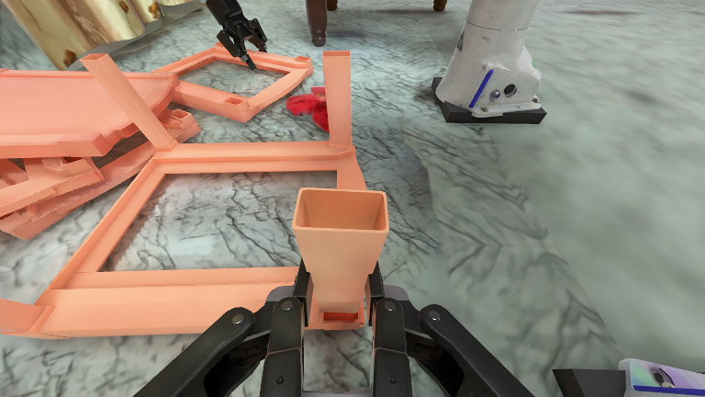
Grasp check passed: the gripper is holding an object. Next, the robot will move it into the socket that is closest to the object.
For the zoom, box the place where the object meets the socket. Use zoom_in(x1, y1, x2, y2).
zoom_in(290, 240, 410, 360)
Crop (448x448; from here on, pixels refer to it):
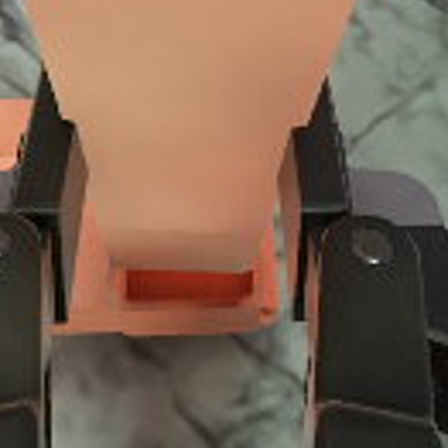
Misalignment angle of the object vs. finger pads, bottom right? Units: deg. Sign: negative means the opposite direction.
0
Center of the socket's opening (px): (185, 258)
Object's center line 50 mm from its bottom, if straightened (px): (171, 166)
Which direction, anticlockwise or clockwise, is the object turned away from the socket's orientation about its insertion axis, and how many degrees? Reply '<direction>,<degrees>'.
clockwise,3
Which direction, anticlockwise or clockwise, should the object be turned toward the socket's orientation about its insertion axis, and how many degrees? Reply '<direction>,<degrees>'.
anticlockwise,3
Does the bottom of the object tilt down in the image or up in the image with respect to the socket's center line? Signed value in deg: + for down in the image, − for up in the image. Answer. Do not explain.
-2
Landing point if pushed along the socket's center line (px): (184, 238)
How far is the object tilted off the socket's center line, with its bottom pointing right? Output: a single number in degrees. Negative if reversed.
-3
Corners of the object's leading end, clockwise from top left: (116, 185), (252, 190), (252, 272), (108, 268)
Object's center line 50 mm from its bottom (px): (184, 173)
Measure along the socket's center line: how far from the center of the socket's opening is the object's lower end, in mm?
Unclear when looking along the axis: roughly 7 to 32 mm. A side view would help.
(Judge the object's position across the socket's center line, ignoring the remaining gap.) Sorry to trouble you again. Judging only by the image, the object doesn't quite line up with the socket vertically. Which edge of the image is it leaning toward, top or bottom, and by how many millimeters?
Top, 4.9 mm
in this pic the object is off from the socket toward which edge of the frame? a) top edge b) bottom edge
a
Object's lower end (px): (183, 228)
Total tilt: 4°
